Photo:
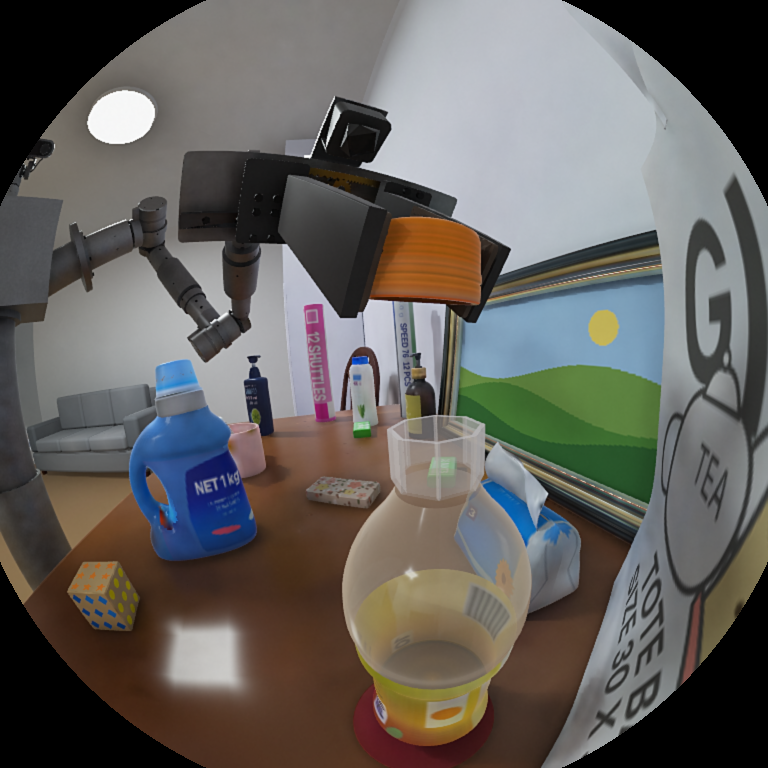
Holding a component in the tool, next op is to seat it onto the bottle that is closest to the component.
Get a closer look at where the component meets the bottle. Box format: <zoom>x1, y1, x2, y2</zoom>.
<zoom>260, 180, 600, 520</zoom>
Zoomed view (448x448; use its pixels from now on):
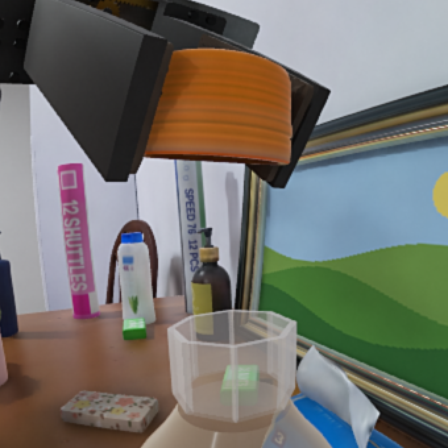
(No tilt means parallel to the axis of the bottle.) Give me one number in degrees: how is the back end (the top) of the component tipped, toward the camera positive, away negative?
+6°
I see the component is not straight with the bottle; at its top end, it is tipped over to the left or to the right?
It is tipped to the right.
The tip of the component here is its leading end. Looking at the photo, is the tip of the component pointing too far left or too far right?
It's pointing too far left.
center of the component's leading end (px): (210, 159)
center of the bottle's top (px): (232, 325)
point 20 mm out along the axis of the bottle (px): (226, 226)
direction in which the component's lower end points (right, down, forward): [-0.04, 0.97, 0.25]
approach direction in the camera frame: [0.08, 0.99, 0.13]
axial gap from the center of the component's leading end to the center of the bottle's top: 33.8 mm
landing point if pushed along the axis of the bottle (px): (221, 323)
